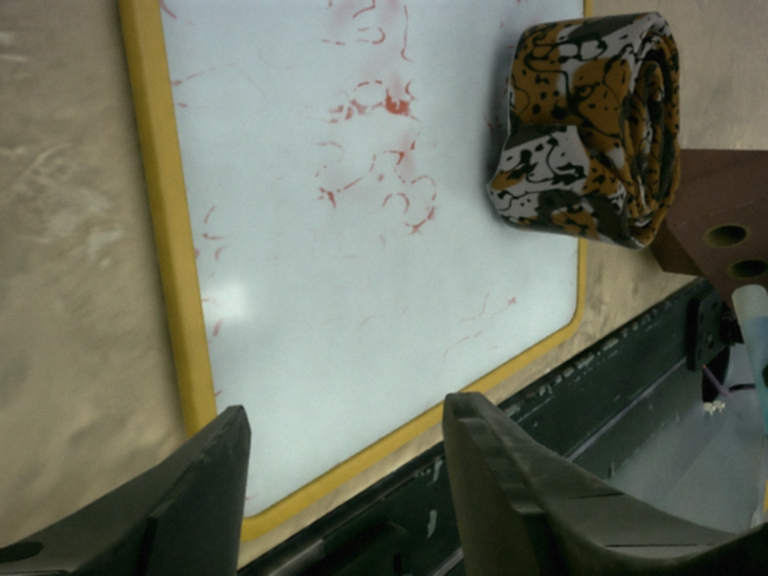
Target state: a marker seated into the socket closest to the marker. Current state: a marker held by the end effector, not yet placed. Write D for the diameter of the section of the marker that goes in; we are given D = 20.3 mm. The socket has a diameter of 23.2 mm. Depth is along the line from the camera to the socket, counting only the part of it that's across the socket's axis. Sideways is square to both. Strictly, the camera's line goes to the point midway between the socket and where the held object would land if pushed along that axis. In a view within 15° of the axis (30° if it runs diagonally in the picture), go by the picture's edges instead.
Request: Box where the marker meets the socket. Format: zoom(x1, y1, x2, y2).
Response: zoom(618, 240, 768, 390)
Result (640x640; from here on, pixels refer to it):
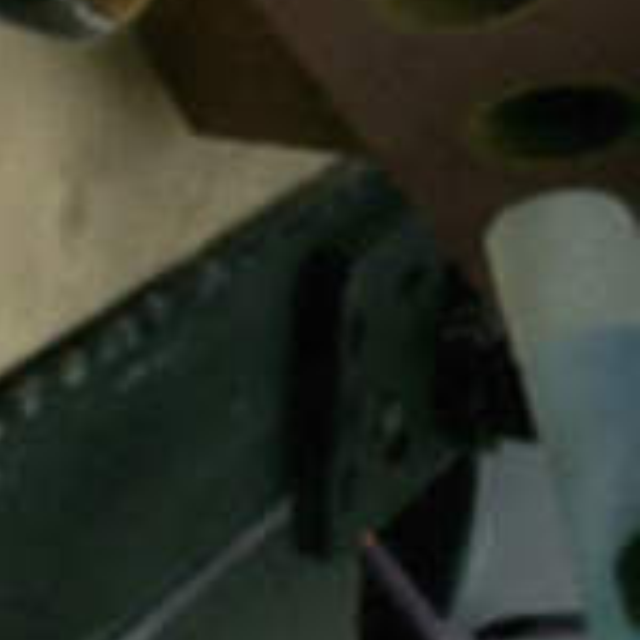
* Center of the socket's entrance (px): (557, 123)
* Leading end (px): (556, 221)
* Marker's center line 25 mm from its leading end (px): (593, 358)
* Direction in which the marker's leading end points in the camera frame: [0.07, -0.83, 0.55]
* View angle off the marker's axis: 59 degrees
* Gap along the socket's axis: 19 mm
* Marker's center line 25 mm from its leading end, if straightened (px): (580, 362)
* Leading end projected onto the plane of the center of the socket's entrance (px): (539, 120)

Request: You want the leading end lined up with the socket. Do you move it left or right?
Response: Right

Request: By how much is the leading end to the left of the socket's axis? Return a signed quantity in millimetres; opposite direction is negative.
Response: 2

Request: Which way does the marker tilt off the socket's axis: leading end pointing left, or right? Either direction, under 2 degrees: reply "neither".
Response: Left

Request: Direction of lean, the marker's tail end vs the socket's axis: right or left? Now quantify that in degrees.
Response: Right, 4 degrees

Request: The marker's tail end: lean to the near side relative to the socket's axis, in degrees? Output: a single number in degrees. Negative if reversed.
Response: 2
